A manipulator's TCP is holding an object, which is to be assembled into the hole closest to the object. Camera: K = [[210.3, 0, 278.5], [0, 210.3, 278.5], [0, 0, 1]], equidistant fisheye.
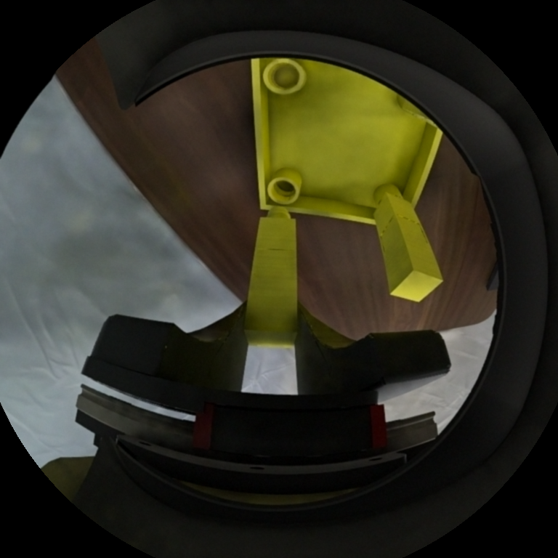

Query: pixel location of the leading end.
[278, 214]

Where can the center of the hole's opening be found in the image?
[283, 191]

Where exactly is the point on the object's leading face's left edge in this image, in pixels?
[267, 212]

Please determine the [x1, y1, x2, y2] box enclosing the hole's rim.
[271, 180, 295, 201]

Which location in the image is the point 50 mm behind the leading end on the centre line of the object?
[275, 251]

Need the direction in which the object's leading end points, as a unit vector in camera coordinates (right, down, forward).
[0.04, -0.81, 0.58]

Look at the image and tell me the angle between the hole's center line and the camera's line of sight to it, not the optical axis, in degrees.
31°

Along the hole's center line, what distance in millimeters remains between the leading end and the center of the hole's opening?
20 mm

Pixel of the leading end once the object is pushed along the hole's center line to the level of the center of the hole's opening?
[281, 203]

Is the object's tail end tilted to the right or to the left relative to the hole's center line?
right

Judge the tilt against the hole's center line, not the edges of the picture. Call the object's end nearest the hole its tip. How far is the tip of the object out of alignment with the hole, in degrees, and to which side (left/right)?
8 degrees, left

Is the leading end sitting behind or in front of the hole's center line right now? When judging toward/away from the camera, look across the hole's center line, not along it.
behind
